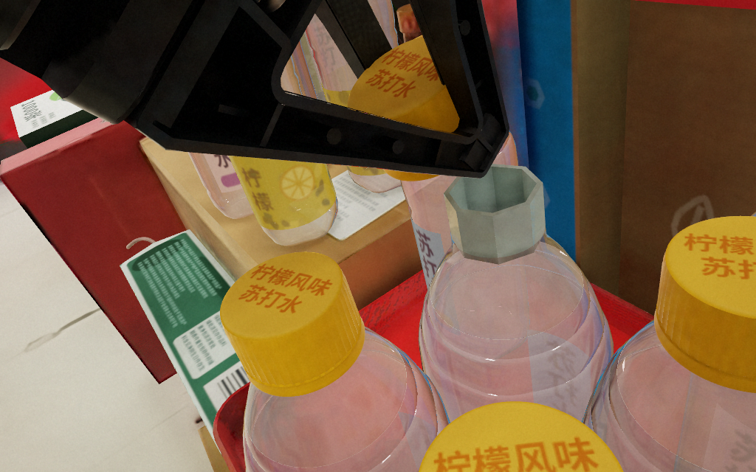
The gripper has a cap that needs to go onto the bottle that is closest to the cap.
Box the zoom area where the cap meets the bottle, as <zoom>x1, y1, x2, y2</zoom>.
<zoom>230, 0, 560, 330</zoom>
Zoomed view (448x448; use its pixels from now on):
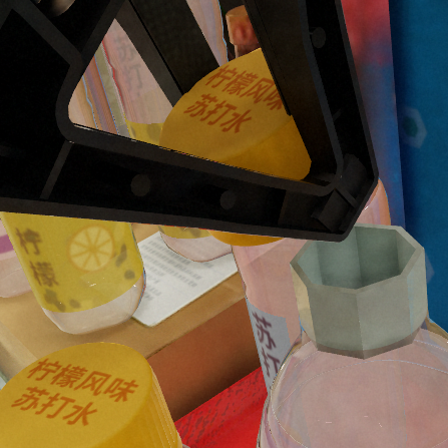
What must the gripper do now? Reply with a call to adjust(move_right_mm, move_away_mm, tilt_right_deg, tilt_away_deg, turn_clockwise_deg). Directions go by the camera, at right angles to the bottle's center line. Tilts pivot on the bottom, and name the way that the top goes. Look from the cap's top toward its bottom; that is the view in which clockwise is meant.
adjust(12.3, -0.2, 14, 11, 0)
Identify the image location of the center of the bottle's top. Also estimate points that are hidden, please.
(355, 255)
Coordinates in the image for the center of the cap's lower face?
(277, 182)
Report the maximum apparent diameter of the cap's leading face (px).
173 px
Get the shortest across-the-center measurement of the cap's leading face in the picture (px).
98 px
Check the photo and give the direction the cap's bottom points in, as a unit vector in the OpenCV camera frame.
[0.47, 0.60, 0.65]
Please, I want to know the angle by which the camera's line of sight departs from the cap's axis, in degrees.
55°
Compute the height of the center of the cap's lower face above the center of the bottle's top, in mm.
18.4 mm
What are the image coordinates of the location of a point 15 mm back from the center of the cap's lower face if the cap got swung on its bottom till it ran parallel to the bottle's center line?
(263, 105)
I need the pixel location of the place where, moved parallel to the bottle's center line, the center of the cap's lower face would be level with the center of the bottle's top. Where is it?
(293, 265)
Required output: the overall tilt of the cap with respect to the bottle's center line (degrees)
18°
